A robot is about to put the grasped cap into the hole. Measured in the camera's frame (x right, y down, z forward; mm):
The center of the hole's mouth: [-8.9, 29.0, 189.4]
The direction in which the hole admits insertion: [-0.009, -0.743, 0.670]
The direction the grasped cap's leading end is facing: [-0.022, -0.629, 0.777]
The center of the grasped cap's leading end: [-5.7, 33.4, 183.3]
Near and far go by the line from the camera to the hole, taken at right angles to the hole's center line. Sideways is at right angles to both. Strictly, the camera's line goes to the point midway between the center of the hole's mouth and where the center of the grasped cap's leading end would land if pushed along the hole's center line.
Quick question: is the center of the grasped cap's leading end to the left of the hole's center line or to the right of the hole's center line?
Right

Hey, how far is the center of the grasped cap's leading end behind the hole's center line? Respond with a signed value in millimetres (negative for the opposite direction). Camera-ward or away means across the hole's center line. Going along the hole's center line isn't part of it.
-1.7

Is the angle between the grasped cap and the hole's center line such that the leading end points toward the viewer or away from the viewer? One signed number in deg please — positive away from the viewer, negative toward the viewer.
9
